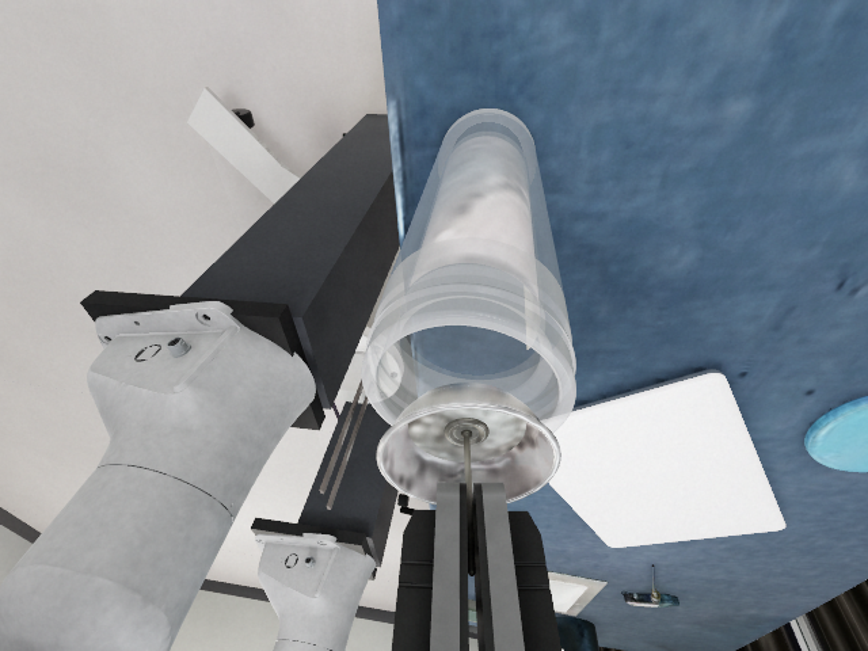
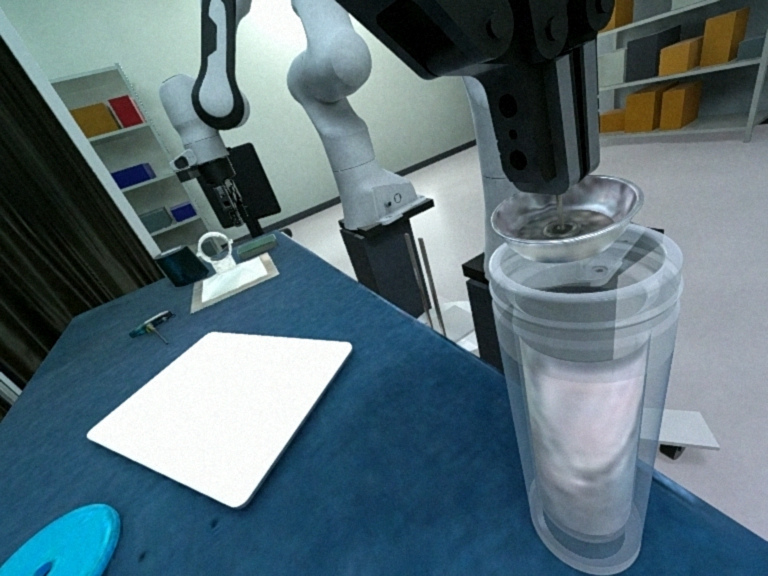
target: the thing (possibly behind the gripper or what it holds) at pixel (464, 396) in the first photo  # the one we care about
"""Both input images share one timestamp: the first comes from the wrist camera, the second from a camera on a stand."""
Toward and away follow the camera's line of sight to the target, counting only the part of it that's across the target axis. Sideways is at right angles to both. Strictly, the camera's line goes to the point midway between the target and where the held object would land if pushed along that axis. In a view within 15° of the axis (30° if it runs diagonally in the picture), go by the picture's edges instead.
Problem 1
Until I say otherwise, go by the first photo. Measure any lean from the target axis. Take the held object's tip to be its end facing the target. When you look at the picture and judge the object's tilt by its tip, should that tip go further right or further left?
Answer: The tip should go further right.
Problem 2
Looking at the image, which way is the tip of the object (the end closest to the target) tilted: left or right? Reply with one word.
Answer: left
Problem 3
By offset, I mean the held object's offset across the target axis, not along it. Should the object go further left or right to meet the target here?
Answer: left
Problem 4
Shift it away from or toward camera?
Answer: Toward
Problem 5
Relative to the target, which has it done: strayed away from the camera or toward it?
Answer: away
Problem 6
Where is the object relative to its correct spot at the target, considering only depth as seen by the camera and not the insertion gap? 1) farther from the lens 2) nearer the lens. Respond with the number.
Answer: 1
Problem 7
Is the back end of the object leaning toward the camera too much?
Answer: Yes
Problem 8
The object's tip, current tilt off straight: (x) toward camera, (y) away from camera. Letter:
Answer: y
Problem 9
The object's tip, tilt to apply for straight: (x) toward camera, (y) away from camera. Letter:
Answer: x
